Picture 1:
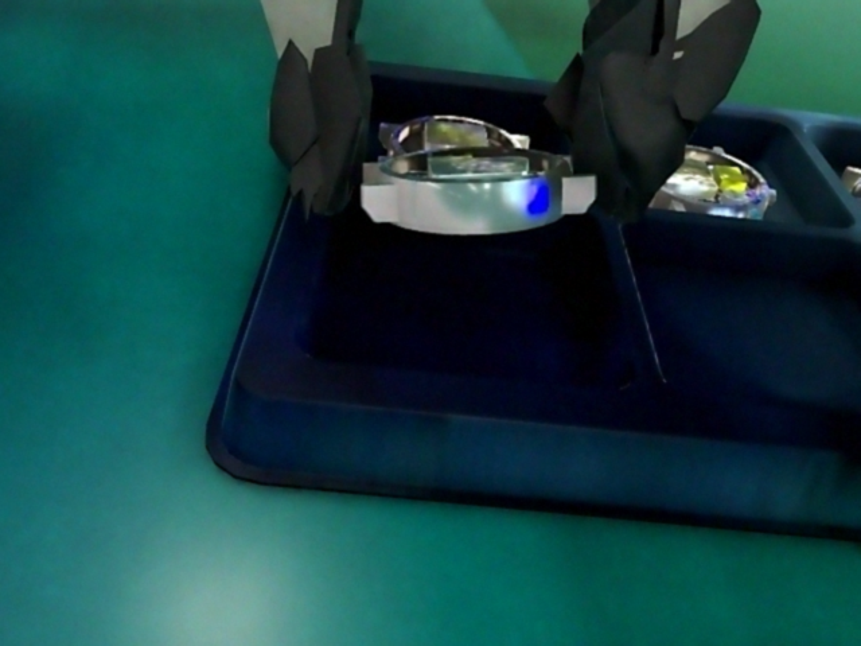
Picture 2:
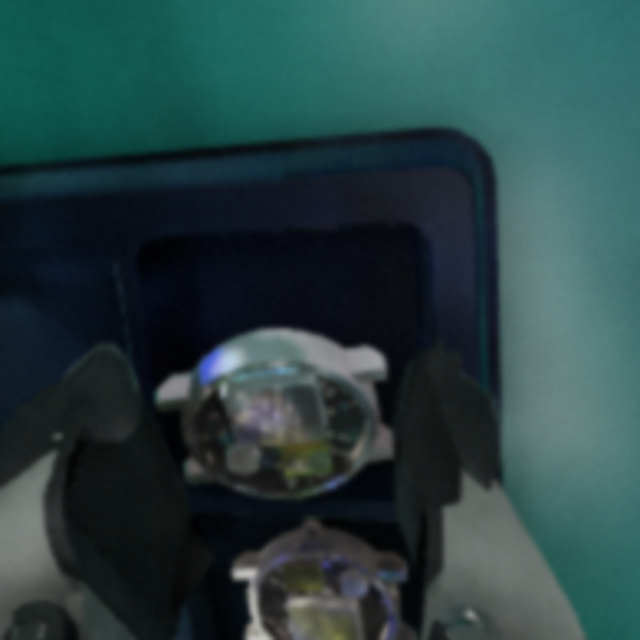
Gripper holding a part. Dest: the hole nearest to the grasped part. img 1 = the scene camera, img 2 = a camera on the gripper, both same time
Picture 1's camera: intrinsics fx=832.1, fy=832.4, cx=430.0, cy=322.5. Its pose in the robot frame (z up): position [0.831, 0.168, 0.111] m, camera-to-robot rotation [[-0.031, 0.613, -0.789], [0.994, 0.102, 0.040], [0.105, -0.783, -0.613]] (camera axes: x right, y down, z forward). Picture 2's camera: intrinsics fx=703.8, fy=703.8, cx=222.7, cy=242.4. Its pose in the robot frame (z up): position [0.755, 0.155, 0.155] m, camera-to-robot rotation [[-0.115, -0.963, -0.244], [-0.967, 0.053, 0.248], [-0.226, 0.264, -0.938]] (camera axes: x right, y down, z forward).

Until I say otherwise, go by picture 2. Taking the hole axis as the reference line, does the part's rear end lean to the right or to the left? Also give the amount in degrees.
13.5° right
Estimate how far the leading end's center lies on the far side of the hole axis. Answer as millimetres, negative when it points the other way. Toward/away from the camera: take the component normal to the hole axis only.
-1
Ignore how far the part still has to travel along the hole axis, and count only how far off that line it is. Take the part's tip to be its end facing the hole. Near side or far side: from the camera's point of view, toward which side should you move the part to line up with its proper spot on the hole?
Far side
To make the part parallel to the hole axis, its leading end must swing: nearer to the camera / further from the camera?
Further
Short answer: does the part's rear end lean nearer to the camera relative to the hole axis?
No
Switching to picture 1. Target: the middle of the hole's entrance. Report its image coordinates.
[466, 272]
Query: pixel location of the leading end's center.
[473, 213]
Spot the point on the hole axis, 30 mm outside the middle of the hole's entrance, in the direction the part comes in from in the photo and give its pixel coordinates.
[488, 138]
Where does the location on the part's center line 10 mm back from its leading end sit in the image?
[473, 161]
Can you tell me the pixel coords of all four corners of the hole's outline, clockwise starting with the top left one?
[335, 182], [595, 211], [640, 391], [291, 356]
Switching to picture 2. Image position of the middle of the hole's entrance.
[287, 371]
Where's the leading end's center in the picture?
[278, 397]
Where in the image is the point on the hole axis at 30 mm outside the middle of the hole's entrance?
[263, 445]
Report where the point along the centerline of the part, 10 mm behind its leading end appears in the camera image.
[279, 435]
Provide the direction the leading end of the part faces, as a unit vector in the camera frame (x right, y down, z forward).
[0.05, -0.52, 0.86]
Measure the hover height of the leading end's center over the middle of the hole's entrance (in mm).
15
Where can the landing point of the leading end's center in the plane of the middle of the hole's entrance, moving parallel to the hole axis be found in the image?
[289, 365]
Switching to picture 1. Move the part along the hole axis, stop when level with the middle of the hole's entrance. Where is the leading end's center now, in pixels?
[463, 275]
